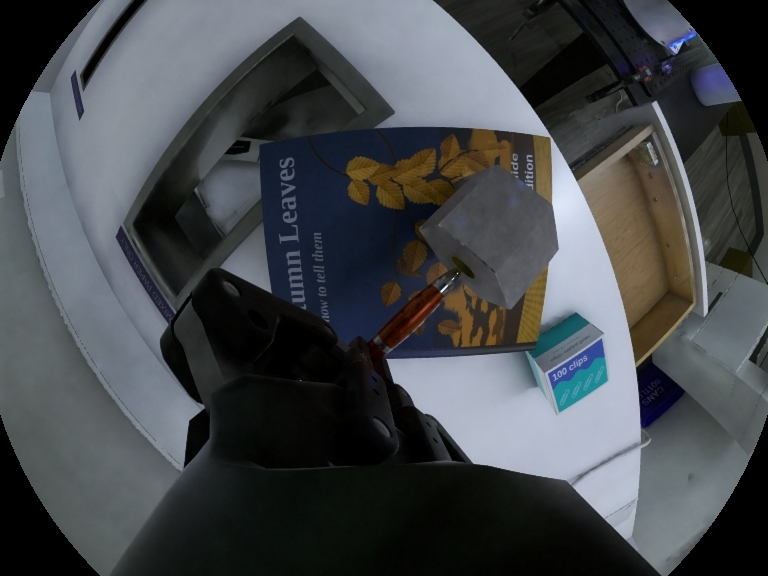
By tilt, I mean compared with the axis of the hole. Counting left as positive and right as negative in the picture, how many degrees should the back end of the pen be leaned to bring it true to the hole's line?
-2°
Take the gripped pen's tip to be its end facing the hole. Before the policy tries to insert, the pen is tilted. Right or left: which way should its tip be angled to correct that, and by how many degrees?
Left, 2 degrees
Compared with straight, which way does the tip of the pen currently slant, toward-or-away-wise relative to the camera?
Toward the camera
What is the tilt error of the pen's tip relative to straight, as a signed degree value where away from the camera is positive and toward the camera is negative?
-8°
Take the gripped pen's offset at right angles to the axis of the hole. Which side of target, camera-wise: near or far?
Far.
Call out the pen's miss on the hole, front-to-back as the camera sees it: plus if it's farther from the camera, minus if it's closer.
+5.4 mm
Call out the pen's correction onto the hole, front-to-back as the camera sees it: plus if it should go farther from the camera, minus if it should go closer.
-5.4 mm
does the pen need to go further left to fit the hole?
no
